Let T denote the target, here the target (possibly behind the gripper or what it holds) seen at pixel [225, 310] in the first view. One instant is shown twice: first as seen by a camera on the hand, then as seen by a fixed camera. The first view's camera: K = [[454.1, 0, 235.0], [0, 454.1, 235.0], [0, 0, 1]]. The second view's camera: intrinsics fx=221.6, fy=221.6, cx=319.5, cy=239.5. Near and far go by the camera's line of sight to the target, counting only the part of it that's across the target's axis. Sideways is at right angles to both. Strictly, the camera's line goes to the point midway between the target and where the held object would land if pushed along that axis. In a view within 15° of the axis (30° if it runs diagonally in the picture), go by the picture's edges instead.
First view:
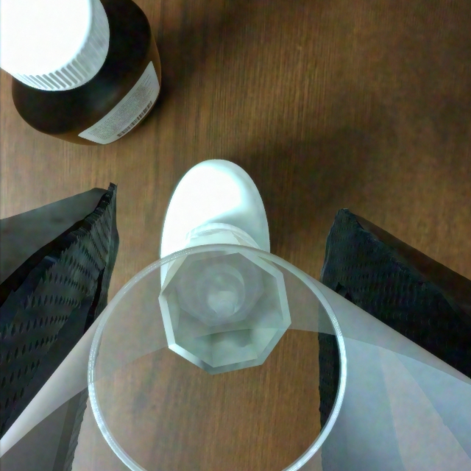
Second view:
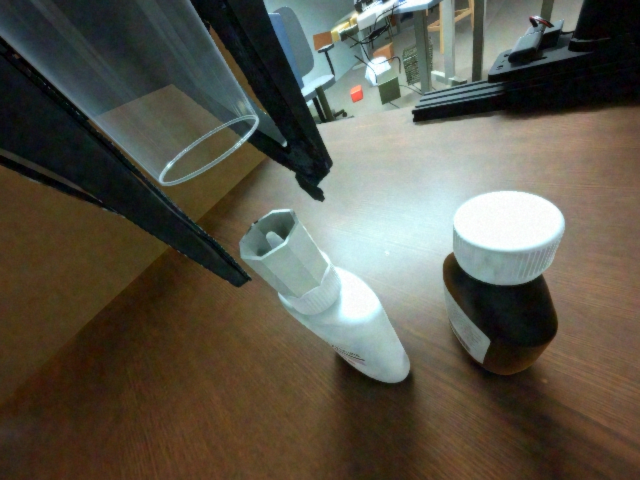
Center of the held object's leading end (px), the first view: [220, 372]
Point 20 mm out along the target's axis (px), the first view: [234, 347]
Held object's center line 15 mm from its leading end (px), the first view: [231, 435]
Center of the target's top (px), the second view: [267, 232]
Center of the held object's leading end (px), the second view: [209, 148]
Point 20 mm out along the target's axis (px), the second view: [230, 189]
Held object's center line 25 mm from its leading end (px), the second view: [116, 31]
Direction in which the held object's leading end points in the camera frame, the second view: [0.38, 0.62, 0.68]
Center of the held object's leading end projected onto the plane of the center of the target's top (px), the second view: [274, 227]
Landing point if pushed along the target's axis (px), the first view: [212, 303]

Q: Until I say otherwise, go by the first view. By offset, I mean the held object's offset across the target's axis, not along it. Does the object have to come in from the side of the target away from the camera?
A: No

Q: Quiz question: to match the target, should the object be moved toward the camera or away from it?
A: Away from it

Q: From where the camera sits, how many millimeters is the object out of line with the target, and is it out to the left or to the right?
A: 2 mm, to the left

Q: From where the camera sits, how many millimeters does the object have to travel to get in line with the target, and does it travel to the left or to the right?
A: 2 mm, to the right

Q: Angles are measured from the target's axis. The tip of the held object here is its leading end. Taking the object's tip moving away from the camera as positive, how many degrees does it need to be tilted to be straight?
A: -3°

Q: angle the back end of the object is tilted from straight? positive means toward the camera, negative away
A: +3°
